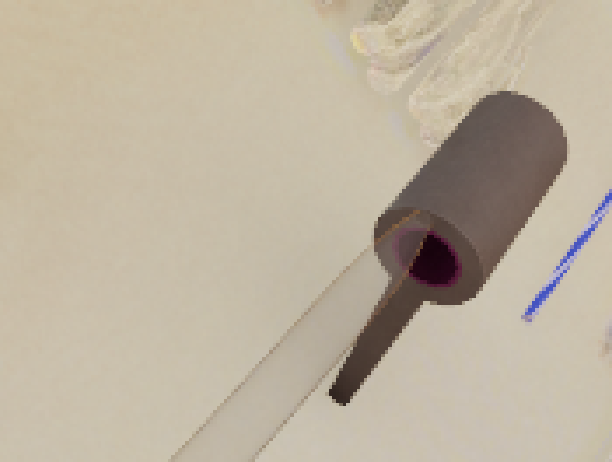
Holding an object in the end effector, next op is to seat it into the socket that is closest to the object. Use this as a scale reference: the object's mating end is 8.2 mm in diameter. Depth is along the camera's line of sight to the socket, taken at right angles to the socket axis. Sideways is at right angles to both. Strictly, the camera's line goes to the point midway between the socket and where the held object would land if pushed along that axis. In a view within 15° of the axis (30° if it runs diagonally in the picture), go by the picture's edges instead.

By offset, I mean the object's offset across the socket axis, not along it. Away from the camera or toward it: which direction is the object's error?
Toward the camera.

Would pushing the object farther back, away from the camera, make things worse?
No

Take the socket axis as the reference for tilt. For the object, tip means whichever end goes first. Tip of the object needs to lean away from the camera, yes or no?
Yes

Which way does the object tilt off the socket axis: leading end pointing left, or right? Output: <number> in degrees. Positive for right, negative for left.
1

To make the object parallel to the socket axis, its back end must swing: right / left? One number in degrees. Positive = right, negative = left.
1
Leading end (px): (423, 217)
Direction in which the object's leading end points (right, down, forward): [0.51, -0.47, 0.72]
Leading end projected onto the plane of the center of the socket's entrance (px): (428, 211)
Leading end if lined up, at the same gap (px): (421, 264)
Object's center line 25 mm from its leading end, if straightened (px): (348, 310)
